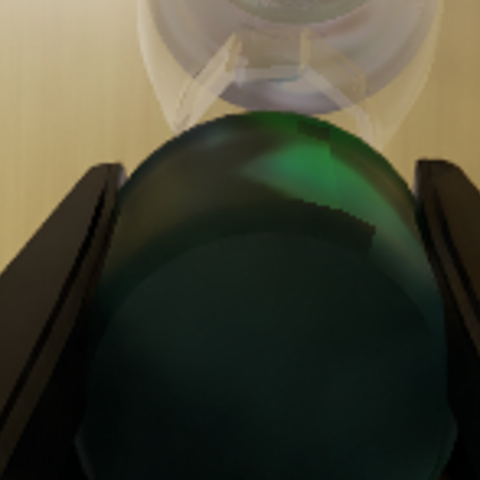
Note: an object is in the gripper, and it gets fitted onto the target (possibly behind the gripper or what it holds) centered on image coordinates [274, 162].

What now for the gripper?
Tilt the object's back end 4° left and 2° farther from the camera, pivoting on its leading end. Then guide it straight on.
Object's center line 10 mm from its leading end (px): (266, 340)
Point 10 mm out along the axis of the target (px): (270, 202)
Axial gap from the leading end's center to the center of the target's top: 24.7 mm
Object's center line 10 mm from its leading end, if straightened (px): (258, 344)
